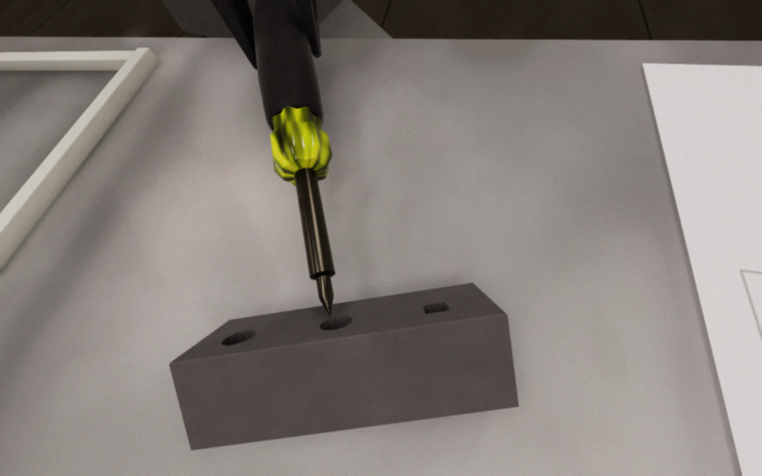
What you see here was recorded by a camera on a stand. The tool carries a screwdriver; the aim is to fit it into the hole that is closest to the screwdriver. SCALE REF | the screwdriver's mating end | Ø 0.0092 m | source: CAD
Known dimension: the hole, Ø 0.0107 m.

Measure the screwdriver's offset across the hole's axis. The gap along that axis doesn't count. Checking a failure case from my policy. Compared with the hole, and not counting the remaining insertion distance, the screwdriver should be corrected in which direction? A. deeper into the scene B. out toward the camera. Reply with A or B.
B

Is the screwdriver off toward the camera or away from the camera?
away from the camera

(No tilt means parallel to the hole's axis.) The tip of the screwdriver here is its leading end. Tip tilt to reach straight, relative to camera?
30° away from the camera.

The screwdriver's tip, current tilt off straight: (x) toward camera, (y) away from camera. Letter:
x

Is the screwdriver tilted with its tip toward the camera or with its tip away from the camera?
It's tilted 30° with its tip toward the camera.

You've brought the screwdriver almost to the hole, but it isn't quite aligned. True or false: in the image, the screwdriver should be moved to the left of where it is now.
False
